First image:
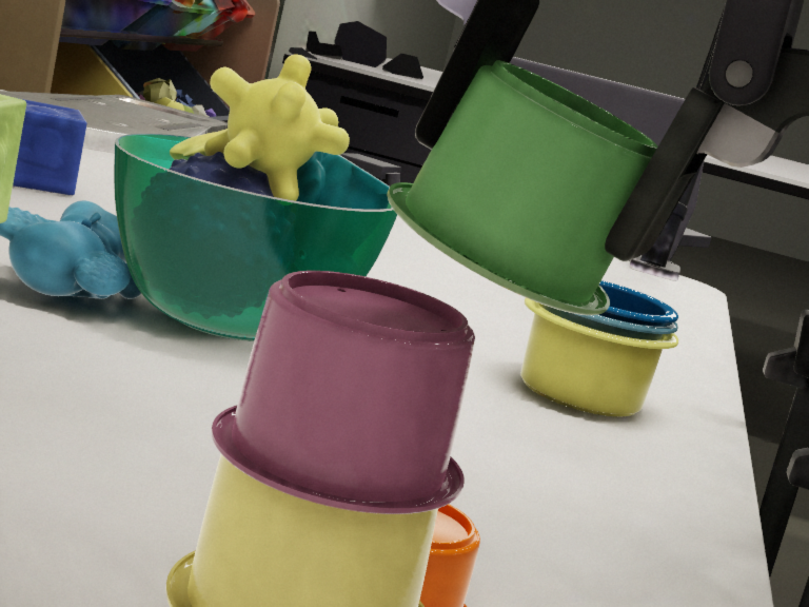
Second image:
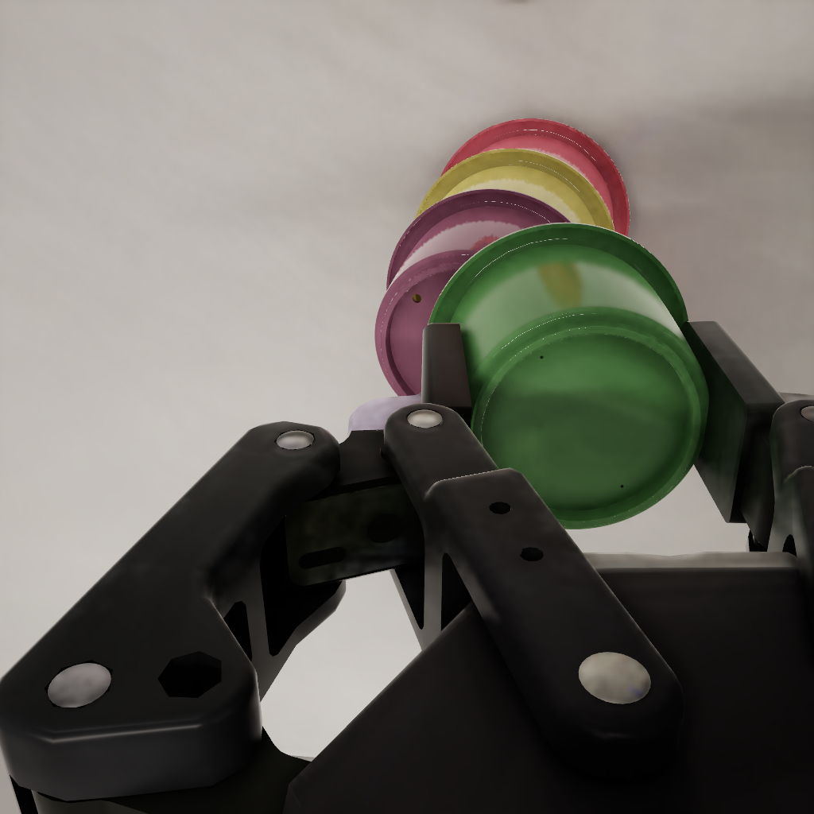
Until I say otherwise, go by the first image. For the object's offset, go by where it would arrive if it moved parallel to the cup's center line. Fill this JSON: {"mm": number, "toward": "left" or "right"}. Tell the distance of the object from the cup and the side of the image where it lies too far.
{"mm": 23, "toward": "right"}
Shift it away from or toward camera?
Toward
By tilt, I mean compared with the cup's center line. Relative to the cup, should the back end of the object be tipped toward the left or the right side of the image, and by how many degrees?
Toward the left side, 13.5 degrees
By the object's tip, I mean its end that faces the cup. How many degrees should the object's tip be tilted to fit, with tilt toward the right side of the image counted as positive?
13.5°
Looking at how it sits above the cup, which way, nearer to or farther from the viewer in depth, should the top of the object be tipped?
Away from the viewer
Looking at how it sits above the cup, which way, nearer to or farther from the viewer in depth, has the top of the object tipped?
Toward the viewer
